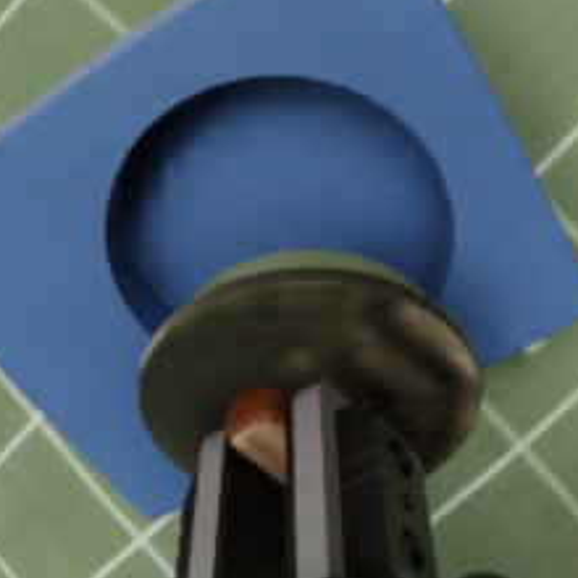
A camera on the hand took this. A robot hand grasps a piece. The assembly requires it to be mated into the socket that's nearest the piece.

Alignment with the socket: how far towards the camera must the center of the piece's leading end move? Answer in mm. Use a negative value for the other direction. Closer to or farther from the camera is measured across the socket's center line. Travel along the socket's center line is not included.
18.2
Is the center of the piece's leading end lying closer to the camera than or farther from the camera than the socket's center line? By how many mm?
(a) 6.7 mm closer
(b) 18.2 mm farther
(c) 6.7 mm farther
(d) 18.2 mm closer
b
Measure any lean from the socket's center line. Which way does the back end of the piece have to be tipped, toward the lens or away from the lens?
Toward the lens
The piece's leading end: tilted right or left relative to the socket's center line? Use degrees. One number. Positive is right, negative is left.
0
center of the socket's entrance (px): (279, 247)
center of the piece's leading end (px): (309, 354)
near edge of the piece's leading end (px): (312, 248)
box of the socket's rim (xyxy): [105, 75, 454, 388]
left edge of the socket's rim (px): (105, 246)
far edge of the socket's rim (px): (279, 388)
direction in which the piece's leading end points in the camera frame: [0.02, -0.63, 0.78]
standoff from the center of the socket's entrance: 7.3 mm
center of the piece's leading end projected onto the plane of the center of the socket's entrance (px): (309, 332)
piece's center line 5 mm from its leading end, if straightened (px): (310, 371)
